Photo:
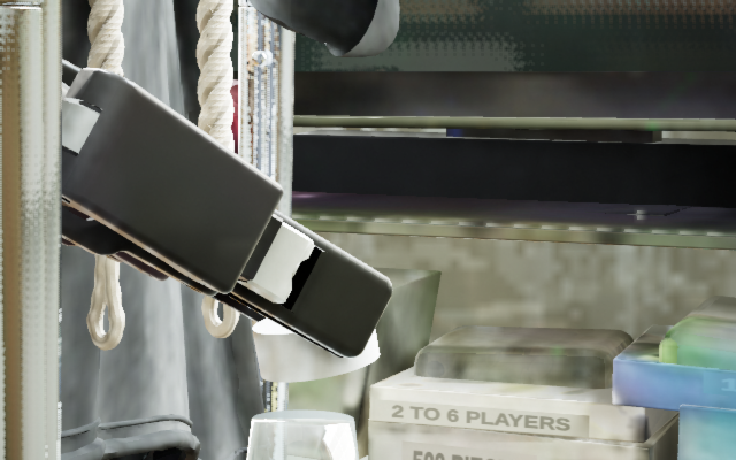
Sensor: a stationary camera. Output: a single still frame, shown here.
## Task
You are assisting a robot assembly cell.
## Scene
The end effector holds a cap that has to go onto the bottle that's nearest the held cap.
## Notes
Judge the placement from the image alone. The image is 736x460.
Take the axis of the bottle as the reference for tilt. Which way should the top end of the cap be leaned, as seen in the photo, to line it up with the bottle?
Right
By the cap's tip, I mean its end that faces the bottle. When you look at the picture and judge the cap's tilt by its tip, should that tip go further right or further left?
The tip should go further left.
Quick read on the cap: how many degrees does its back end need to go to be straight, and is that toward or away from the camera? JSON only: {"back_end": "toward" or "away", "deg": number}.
{"back_end": "away", "deg": 4}
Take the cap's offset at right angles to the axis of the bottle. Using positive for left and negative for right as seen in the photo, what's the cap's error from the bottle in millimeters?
-4 mm
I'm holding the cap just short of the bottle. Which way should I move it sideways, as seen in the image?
Left.
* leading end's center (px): [320, 364]
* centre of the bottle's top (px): [302, 418]
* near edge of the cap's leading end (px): [321, 378]
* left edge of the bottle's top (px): [250, 418]
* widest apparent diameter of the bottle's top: 104 px
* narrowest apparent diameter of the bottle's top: 18 px
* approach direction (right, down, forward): [-0.01, 1.00, 0.10]
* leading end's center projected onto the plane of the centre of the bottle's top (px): [320, 416]
